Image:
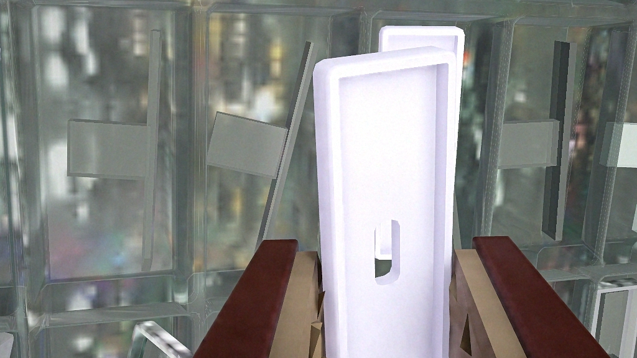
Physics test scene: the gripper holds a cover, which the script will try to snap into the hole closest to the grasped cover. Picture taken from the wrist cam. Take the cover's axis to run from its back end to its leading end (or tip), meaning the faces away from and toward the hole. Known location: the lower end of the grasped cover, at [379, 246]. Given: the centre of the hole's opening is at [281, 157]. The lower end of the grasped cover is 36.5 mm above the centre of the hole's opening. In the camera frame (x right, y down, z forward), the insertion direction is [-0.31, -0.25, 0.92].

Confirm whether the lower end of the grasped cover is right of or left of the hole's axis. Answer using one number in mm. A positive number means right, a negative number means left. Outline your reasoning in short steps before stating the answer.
Leading end at [379, 246], hole at [281, 157]
Gap along the axis ≈ 36.5 mm
Pushed straight in, it lands at [278, 157]
Its miss has a component of 3.4 px left
Scale that way ≈ 6.93 px/mm
Offset = 3.4 / 6.93 = 0.5 mm
=> -0.5
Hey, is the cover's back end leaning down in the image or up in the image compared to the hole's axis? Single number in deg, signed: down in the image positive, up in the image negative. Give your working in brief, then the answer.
Leading end at [379, 246]
10 mm back along its center line: [437, 295]
If it were straight, that would be at [427, 288]
The difference has a component of 8.4 px down in the image
At about 11.61 px/mm, that's 8.4 / 11.61 = 0.7 mm
Its back end leans asin(0.7 / 10) = 4° that way, so its leading end points up in the image
=> 4
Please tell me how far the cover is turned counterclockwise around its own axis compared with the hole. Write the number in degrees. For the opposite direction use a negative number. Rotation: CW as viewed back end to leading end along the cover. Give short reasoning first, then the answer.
Across its leading end, its midline runs from [319, 260] to [435, 232]
Matched to the hole, that would run from [319, 252] to [434, 239]
So it's rolled about 7° counterclockwise
=> 7
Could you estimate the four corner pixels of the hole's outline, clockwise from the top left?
[207, 2], [361, 9], [344, 287], [205, 299]
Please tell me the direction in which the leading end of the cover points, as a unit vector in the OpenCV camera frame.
[-0.39, -0.31, 0.87]
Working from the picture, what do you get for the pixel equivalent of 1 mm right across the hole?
6.9
